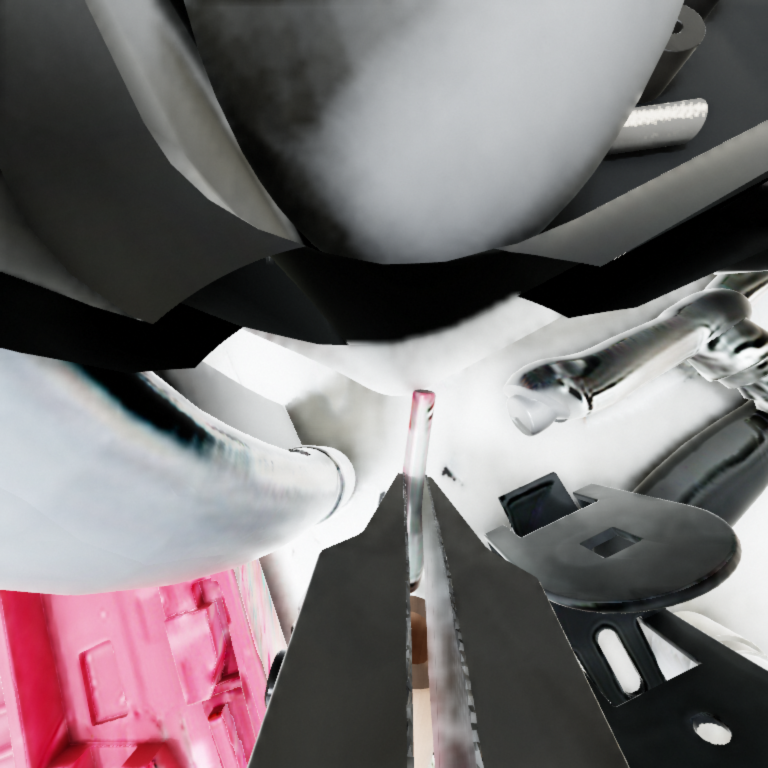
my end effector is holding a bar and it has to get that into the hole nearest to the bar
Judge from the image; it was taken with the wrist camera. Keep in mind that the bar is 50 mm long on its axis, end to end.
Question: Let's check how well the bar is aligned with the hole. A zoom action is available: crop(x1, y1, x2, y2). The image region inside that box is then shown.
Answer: crop(260, 450, 560, 750)
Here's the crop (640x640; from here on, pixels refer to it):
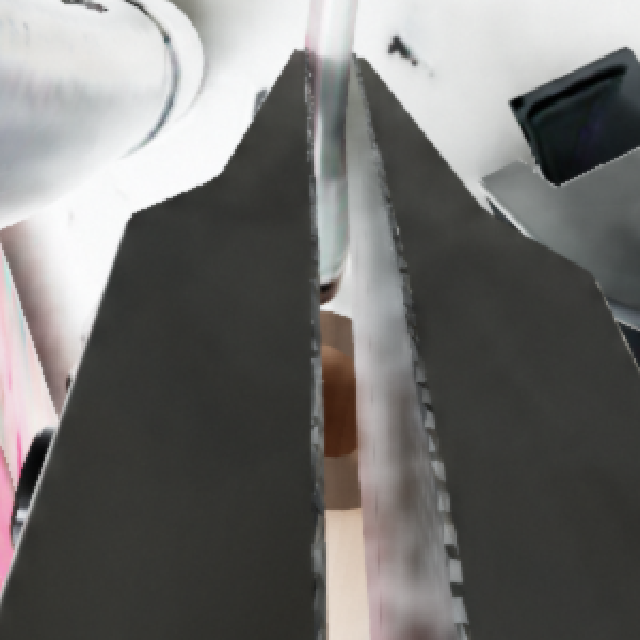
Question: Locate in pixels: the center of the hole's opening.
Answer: (324, 396)
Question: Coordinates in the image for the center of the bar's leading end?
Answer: (303, 279)
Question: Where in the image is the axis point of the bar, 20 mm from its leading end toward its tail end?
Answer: (324, 126)
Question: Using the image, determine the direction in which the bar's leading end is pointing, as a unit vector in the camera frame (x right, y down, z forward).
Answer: [-0.11, 0.99, 0.13]
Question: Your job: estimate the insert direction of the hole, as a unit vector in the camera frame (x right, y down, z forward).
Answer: [-0.09, 0.95, 0.29]
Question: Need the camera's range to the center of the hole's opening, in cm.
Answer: 9.0 cm
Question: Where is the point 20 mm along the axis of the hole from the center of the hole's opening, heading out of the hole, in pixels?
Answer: (347, 253)
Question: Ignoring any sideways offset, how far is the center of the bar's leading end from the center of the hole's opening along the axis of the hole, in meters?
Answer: 0.004 m
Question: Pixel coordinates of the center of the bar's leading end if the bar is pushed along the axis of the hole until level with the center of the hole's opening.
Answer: (300, 302)
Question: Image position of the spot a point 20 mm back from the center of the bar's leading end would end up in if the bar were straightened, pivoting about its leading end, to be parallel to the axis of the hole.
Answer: (321, 144)
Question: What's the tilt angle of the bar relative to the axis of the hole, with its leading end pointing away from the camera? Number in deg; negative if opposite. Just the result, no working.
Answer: -10
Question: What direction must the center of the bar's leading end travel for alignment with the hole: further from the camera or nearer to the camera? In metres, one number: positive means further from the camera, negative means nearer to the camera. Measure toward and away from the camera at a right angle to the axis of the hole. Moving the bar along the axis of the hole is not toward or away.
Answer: -0.010
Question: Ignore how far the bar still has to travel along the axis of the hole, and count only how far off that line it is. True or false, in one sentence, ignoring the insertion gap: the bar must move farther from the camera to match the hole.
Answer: False, it must not move farther from the camera.
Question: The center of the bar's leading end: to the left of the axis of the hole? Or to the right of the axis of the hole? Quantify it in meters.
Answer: left, 0.004 m
